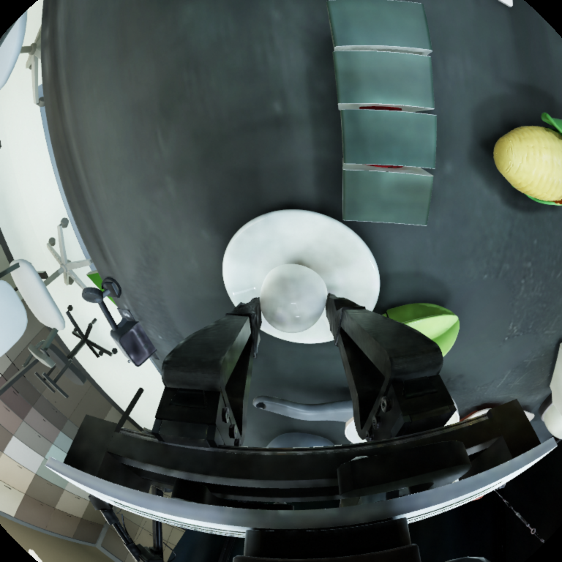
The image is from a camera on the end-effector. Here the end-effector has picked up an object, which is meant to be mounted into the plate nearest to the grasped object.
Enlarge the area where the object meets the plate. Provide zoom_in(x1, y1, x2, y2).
zoom_in(110, 100, 410, 400)
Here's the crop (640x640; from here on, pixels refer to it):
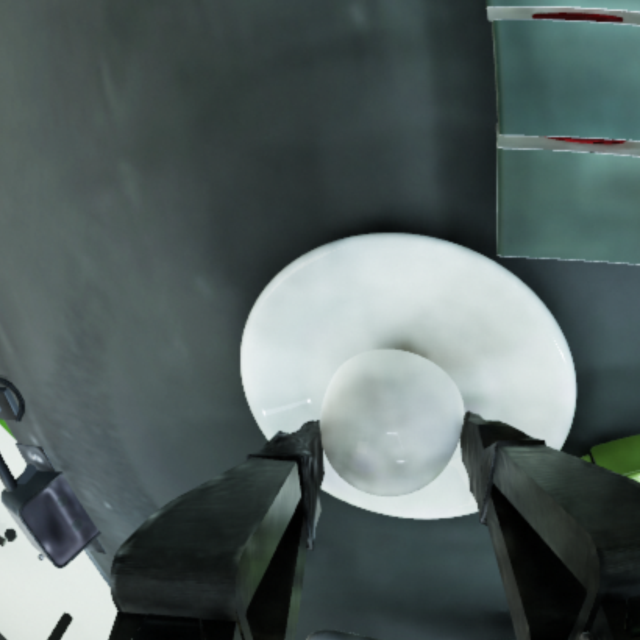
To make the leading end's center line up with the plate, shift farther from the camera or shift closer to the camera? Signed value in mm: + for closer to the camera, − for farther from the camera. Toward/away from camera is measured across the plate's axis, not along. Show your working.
Leading end at (395, 407), plate at (398, 401)
Gap along the axis ≈ 7.5 mm
Pushed straight in, it lands at (399, 391)
Its miss has a component of 9.7 px closer to the camera
Scale that way ≈ 2.79 px/mm
Offset = 9.7 / 2.79 = 3.5 mm
Answer: -3.5
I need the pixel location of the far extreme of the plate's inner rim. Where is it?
(369, 501)
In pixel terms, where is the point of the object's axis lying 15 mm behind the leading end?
(384, 442)
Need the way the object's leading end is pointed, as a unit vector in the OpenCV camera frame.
[0.22, -0.56, 0.80]
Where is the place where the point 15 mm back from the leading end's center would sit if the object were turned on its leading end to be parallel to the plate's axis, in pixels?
(384, 442)
